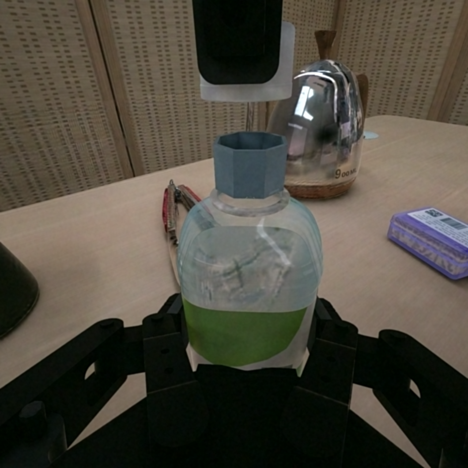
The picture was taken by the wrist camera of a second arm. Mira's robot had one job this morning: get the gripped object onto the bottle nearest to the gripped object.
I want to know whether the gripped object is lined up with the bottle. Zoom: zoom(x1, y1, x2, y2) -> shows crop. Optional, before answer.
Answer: zoom(190, 40, 340, 190)
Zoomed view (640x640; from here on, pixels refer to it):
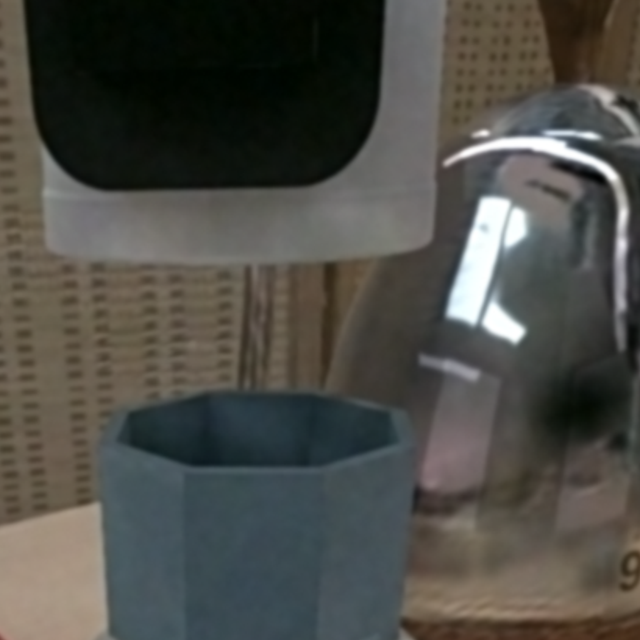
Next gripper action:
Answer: Shift the gripped object 0.0019 m to the right and 0.0091 m toward the viewer. Then guide it straight on.
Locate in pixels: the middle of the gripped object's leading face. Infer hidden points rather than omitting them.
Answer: [237, 243]
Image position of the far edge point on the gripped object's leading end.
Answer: [239, 225]
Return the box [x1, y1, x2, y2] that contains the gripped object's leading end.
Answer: [47, 225, 431, 266]
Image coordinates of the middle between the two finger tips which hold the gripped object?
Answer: [235, 70]
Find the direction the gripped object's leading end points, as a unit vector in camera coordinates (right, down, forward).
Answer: [0.02, 0.84, 0.55]
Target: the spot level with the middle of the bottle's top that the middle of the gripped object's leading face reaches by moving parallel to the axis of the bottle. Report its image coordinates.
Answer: [236, 399]
